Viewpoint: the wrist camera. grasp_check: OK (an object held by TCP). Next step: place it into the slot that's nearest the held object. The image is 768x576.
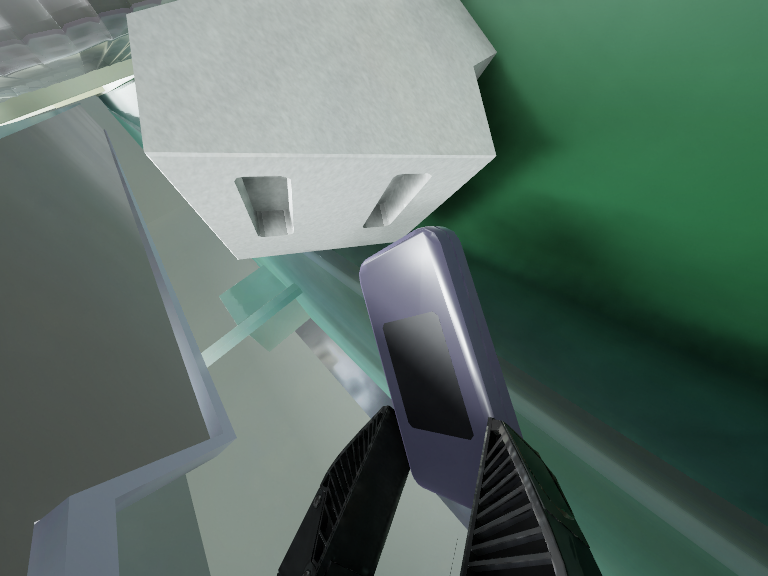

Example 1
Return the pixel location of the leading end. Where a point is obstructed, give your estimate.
[398, 244]
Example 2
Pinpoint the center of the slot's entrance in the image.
[391, 205]
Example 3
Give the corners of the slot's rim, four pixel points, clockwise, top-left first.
[395, 174], [434, 173], [388, 225], [361, 228]
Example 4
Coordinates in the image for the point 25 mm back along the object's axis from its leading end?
[413, 297]
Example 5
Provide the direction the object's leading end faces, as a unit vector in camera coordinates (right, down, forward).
[-0.27, -0.96, 0.11]
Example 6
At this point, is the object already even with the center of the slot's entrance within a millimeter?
no
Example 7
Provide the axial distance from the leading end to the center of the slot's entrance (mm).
20.0
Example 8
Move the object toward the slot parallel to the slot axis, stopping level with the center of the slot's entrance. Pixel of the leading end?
[389, 203]
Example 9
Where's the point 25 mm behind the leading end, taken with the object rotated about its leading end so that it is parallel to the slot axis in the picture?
[409, 298]
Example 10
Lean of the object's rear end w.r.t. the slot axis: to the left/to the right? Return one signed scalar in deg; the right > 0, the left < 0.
4
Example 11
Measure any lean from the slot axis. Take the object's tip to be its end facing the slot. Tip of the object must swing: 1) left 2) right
2
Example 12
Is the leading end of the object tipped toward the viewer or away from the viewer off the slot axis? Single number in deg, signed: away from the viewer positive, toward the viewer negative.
1
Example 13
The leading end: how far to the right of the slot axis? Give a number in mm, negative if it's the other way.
-0.6
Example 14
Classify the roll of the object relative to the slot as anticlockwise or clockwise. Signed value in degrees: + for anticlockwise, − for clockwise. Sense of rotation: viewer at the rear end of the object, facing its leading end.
-21
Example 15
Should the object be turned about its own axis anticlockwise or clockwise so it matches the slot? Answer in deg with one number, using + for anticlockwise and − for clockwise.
21
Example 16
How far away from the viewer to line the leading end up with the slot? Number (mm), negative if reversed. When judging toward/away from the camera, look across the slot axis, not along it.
3.8
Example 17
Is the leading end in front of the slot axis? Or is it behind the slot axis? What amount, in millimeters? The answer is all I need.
3.8 mm in front
